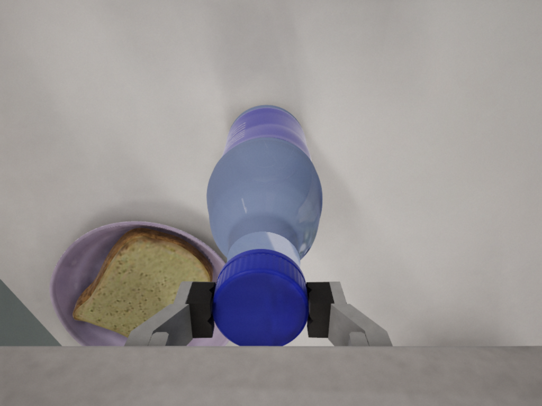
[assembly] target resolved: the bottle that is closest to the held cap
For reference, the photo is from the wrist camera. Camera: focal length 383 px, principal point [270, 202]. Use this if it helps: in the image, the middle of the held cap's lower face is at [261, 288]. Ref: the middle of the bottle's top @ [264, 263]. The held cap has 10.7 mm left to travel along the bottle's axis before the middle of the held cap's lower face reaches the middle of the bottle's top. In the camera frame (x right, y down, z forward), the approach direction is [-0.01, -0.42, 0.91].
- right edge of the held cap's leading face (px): [306, 289]
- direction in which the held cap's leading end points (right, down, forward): [0.00, -0.32, 0.95]
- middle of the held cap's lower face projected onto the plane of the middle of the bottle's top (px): [261, 274]
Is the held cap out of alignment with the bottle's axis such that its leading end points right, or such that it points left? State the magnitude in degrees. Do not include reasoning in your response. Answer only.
right, 1°
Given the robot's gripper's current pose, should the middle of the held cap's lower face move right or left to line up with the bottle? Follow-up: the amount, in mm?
right, 1.1 mm
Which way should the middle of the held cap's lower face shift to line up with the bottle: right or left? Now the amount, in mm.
right, 1.1 mm
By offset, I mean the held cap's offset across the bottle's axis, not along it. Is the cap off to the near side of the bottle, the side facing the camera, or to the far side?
far
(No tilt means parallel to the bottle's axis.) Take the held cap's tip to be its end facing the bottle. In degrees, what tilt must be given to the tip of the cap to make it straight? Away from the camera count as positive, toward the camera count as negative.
-6°
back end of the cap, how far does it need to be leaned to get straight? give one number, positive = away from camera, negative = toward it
+6°
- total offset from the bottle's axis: 6.7 mm
